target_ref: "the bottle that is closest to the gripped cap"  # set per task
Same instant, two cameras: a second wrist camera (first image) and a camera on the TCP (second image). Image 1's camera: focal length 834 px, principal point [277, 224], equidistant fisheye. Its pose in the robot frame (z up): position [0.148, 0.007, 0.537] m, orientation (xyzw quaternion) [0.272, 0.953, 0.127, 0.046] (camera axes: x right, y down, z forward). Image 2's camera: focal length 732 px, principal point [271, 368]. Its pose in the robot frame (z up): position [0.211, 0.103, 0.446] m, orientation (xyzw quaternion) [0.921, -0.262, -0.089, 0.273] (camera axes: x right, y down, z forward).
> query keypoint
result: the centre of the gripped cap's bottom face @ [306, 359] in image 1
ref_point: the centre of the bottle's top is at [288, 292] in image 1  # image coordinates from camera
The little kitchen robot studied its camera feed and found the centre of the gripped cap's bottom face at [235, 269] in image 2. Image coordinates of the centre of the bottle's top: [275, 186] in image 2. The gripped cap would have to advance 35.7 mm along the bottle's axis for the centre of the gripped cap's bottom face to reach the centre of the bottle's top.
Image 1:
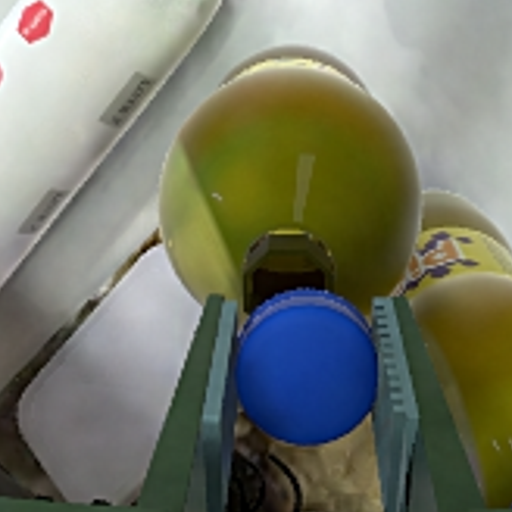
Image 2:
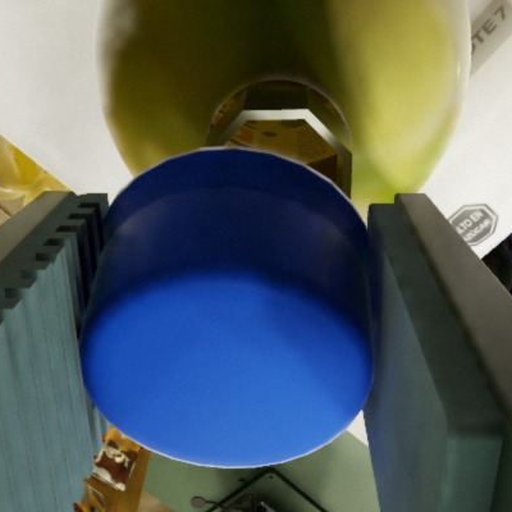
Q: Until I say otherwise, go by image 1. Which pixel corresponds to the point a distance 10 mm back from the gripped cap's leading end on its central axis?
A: [307, 369]

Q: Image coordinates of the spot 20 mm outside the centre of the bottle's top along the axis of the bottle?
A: [288, 321]

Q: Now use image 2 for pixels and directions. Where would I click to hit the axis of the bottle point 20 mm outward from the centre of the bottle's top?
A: [273, 237]

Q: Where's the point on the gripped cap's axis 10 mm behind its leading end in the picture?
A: [230, 328]

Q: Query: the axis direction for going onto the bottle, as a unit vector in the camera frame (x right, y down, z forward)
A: [0.02, -0.55, 0.83]

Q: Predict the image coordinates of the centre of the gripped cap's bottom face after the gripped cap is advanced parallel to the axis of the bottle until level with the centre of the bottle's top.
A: [249, 169]

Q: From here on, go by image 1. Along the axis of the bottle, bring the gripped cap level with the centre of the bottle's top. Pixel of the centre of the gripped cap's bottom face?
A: [304, 302]

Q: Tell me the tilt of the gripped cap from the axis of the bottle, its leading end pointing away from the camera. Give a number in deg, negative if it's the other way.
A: +13

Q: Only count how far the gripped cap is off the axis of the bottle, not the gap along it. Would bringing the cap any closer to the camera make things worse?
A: No

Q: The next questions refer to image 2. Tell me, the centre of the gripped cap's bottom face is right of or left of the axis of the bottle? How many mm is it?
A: 4 mm left
